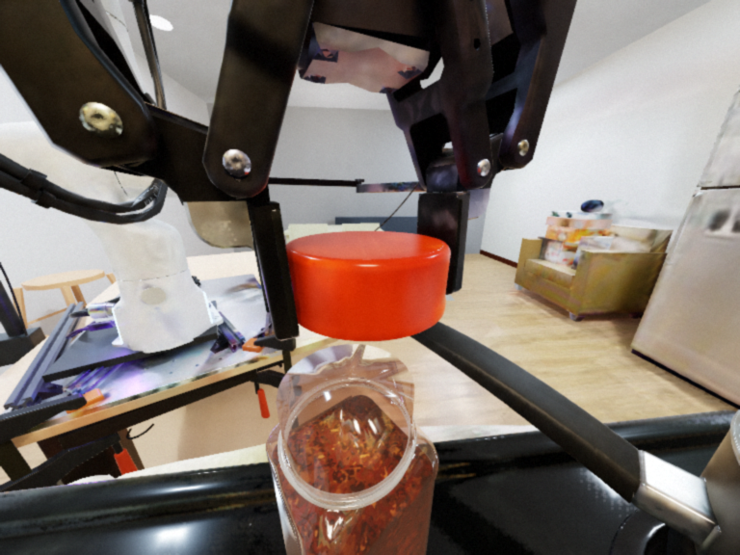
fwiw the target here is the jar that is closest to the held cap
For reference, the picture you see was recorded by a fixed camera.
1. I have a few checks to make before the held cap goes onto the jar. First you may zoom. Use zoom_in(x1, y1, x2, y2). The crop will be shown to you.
zoom_in(200, 220, 510, 530)
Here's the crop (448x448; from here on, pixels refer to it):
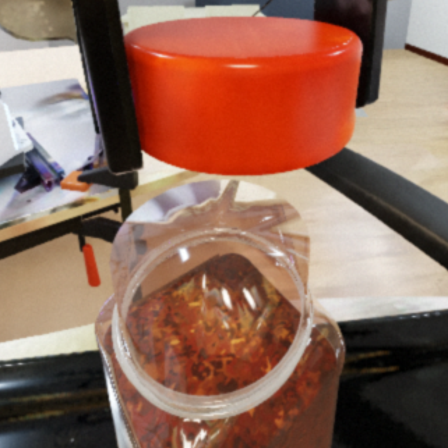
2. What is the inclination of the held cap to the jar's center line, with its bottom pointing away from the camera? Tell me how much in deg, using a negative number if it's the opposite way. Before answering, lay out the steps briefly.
If it were straight, the held cap would be seen about 66° from end-on
It's seen about 66° from end-on
Its rear end leans 66 - 66 = 0°
Answer: 0
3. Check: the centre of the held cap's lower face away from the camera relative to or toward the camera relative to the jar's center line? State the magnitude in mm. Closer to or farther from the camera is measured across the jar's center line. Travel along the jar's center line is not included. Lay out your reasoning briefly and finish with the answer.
Bottom at (242, 114), jar at (212, 233)
Gap along the axis ≈ 30.1 mm
Pushed straight on, it lands at (242, 210)
Its miss has a component of 22.0 px away from the camera
Scale that way ≈ 2.55 px/mm
Offset = 22.0 / 2.55 = 8.6 mm
Answer: away, 8.6 mm
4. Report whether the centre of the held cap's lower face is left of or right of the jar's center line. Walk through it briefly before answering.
Bottom at (242, 114), jar at (212, 233)
Gap along the axis ≈ 30.1 mm
Pushed straight on, it lands at (242, 210)
Its miss has a component of 30.5 px right
Scale that way ≈ 3.66 px/mm
Offset = 30.5 / 3.66 = 8.3 mm
Answer: right
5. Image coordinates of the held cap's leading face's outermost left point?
(131, 116)
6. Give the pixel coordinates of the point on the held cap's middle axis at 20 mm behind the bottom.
(242, 37)
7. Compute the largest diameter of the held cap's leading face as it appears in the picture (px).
226 px
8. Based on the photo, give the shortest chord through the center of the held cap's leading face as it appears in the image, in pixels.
97 px
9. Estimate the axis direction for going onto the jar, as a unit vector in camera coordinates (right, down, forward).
[0.00, 0.95, 0.32]
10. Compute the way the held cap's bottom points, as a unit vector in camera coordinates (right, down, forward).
[0.00, 0.95, 0.32]
